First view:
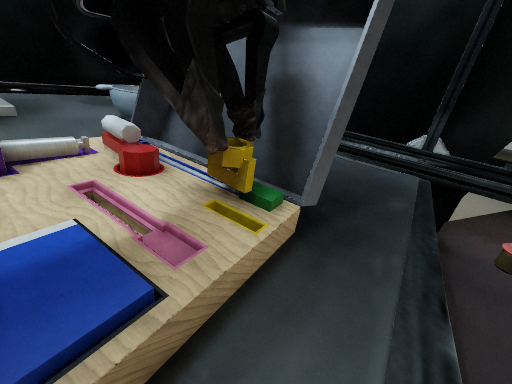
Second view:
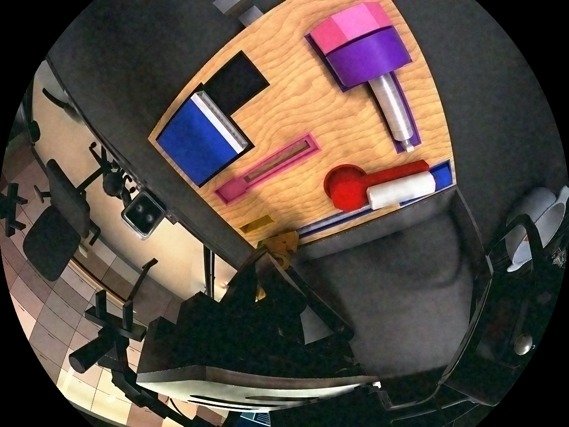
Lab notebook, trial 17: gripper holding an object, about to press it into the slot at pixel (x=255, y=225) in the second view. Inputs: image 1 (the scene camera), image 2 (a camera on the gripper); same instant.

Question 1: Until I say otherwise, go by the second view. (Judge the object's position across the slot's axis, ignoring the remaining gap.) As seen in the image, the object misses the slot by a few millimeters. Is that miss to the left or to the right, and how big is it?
To the right, 25.7 mm

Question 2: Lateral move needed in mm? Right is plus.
-25.7 mm

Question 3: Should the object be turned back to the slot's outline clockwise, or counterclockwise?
counterclockwise

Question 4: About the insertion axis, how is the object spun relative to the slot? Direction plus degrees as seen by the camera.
CW 5°

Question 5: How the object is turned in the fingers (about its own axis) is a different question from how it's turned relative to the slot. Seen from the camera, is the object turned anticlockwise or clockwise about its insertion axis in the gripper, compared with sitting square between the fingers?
Clockwise

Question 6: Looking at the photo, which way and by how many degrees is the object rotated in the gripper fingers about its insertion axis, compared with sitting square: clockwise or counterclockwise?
clockwise, 6°

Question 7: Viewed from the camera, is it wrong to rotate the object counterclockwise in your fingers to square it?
No
